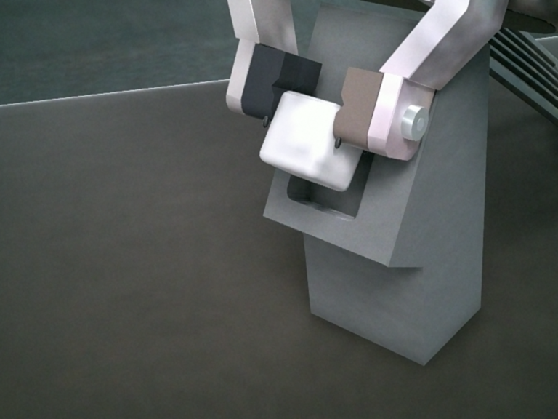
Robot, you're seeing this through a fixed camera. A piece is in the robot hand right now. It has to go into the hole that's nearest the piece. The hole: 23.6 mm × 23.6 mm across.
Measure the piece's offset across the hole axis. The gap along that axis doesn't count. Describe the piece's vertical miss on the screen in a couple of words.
Too far up

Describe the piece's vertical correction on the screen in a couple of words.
Move it down

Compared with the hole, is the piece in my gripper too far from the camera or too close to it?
It's too close to the camera.

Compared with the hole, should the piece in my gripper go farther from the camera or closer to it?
It should go farther from the camera.

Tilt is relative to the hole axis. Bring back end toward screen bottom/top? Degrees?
Toward screen bottom, 10°

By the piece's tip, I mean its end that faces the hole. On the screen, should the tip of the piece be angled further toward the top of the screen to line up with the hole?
Yes
